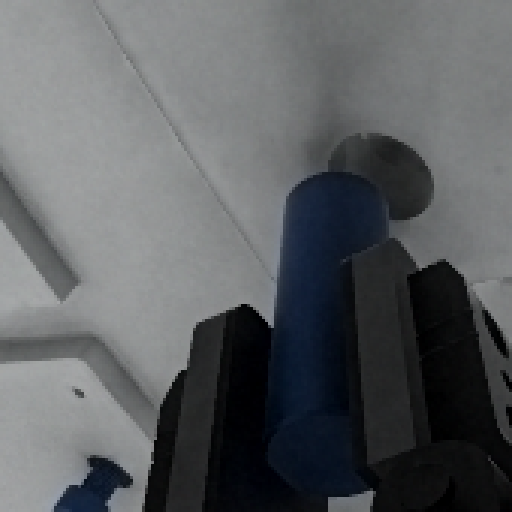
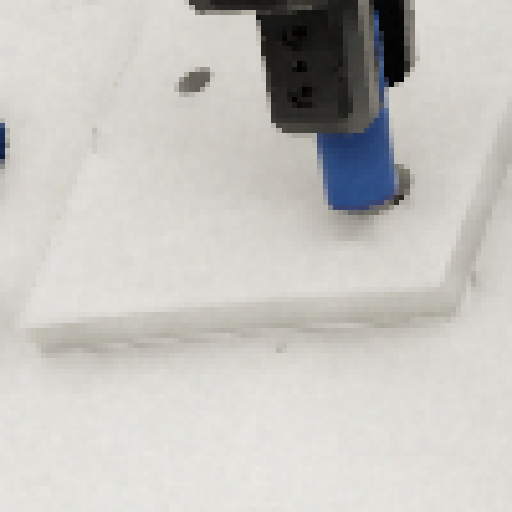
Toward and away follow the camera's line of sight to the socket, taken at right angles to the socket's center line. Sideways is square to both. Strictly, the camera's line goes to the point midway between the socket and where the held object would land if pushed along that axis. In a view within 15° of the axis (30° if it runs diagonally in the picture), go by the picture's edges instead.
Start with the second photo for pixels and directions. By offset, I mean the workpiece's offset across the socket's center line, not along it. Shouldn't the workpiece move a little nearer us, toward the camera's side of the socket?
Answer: No
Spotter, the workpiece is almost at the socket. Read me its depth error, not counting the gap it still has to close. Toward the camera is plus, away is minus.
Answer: +5.4 mm
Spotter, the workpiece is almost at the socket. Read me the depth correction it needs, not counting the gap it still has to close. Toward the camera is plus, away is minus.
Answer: -5.4 mm
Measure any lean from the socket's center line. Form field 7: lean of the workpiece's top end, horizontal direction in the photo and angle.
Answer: Right, 16°
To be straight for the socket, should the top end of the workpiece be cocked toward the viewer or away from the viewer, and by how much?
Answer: Toward the viewer, 14°
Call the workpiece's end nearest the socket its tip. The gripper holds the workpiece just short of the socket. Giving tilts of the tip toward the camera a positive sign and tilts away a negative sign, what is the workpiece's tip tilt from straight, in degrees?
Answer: +14°
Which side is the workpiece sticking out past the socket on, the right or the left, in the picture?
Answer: left
